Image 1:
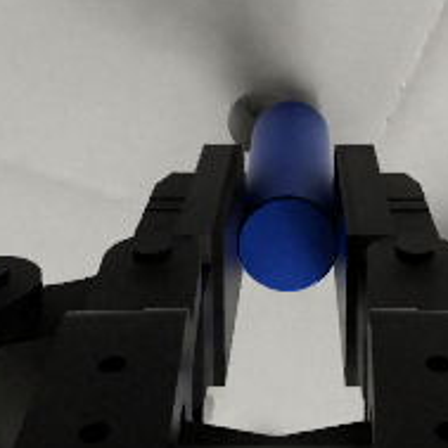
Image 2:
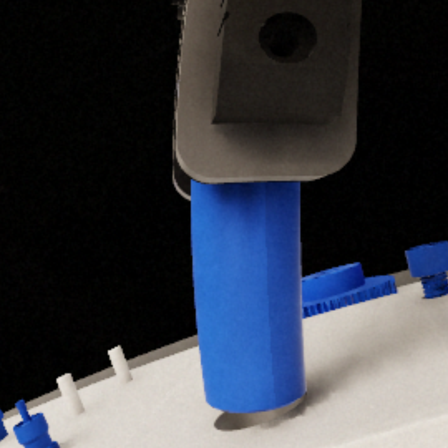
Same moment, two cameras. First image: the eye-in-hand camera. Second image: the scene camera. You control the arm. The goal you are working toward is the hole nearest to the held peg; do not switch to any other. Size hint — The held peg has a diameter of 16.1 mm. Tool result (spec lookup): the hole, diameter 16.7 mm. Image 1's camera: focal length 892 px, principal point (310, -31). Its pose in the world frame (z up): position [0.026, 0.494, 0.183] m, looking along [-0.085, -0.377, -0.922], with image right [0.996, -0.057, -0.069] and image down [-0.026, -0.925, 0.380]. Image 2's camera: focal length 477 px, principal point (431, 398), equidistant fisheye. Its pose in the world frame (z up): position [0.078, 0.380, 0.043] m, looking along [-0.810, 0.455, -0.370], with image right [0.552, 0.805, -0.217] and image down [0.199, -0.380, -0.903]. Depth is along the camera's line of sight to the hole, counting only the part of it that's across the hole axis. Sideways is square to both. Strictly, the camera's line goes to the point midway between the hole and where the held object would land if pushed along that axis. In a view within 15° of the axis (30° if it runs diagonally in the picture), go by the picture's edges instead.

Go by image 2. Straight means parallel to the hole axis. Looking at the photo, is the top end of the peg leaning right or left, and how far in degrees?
Right, 14°

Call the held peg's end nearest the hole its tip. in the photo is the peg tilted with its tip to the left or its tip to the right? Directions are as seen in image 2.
left

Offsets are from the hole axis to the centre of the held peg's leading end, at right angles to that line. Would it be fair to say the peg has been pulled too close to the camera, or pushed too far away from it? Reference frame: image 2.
pulled

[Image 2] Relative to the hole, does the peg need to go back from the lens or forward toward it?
Back from the lens, 6 mm.

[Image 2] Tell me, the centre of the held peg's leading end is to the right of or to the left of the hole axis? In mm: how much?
0 mm
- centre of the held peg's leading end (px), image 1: (290, 136)
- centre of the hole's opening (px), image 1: (266, 124)
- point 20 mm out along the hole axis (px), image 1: (254, 180)
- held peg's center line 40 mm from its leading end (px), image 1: (288, 220)
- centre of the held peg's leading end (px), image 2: (256, 395)
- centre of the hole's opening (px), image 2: (259, 406)
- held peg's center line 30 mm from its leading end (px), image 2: (245, 198)
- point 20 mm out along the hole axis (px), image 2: (221, 293)
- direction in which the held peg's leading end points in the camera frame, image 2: [-0.02, 0.94, 0.33]
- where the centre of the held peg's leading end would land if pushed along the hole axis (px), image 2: (263, 416)
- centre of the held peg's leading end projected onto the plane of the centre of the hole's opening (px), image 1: (292, 127)
